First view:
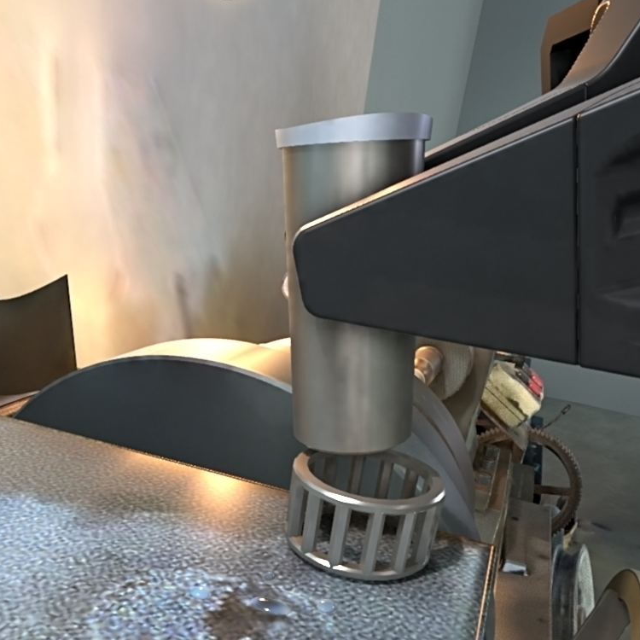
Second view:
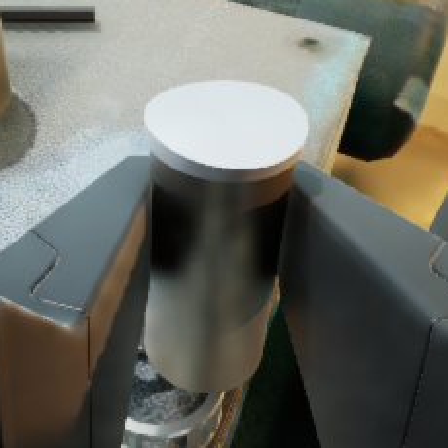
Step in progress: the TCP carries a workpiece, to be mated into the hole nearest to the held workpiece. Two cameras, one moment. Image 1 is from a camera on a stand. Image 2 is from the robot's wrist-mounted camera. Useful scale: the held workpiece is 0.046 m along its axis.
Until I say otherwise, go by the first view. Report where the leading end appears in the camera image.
(352, 433)

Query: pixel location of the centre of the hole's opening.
(369, 471)

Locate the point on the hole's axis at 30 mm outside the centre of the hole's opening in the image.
(406, 277)

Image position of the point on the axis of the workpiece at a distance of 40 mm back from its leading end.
(352, 168)

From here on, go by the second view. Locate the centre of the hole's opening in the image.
(155, 365)

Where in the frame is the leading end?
(203, 345)

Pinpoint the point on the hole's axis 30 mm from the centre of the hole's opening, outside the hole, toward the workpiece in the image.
(160, 258)

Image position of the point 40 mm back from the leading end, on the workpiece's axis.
(222, 152)

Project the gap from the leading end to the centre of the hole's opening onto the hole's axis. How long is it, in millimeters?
3.3 mm

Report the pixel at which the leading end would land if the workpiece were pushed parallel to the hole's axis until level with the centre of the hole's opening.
(201, 354)

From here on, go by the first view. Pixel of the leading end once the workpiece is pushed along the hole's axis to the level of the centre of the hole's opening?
(349, 451)

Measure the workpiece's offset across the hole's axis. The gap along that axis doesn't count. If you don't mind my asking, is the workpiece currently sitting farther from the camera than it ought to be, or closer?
farther

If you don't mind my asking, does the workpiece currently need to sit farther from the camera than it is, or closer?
closer

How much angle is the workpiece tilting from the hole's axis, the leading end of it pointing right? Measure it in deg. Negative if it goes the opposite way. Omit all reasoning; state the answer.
9

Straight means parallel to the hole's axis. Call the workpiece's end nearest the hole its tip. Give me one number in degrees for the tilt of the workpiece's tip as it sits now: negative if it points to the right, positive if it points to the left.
-9°

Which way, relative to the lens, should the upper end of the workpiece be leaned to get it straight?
Away from the lens

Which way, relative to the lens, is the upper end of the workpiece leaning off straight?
Toward the lens

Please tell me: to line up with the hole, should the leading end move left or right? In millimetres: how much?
right, 3.9 mm

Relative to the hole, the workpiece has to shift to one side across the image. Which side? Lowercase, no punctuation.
right
